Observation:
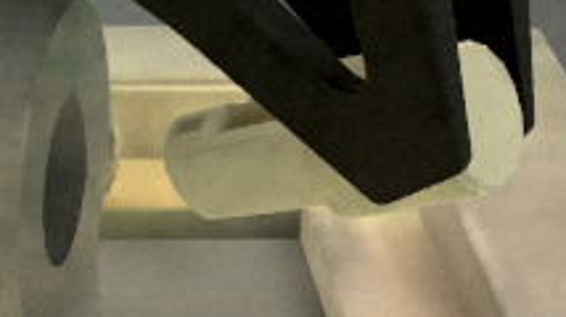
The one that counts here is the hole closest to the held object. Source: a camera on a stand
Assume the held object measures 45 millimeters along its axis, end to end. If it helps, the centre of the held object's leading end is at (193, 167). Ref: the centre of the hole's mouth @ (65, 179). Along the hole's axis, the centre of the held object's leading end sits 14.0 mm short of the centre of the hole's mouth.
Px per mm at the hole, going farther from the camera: 1.8
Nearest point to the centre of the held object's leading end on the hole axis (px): (173, 190)
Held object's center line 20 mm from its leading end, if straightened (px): (345, 183)
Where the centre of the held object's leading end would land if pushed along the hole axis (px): (88, 156)
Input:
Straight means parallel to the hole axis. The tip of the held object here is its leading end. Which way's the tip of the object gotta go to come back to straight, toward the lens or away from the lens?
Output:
Toward
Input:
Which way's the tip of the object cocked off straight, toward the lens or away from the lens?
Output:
Away
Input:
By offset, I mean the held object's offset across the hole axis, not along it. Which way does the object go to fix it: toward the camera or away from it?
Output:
Toward the camera, 12 mm.
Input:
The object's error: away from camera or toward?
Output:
Away from the camera.
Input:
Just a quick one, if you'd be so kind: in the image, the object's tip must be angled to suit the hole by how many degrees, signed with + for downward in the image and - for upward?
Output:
-13.1°
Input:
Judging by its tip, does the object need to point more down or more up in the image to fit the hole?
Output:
up
